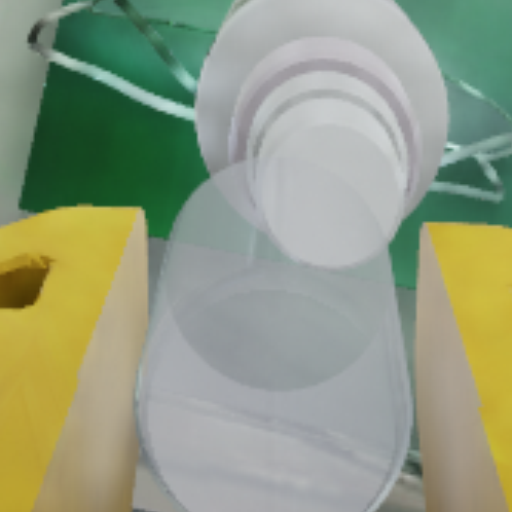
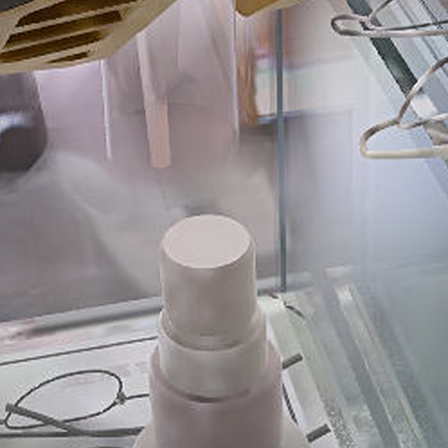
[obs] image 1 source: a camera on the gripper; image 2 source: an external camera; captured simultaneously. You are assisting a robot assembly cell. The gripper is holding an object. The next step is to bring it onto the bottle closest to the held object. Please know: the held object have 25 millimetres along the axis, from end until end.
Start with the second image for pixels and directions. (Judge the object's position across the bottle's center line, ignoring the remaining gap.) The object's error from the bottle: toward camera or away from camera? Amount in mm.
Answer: Toward camera, 3 mm.
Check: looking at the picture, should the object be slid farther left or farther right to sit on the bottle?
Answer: Farther right
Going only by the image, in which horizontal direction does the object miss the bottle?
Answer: Leftward
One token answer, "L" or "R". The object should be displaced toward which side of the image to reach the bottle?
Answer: R
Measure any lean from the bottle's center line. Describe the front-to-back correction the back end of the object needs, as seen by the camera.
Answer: Leaning away from the camera
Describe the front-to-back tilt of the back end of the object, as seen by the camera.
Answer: Leaning toward the camera
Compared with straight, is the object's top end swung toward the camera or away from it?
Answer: The top end is swung toward the camera.
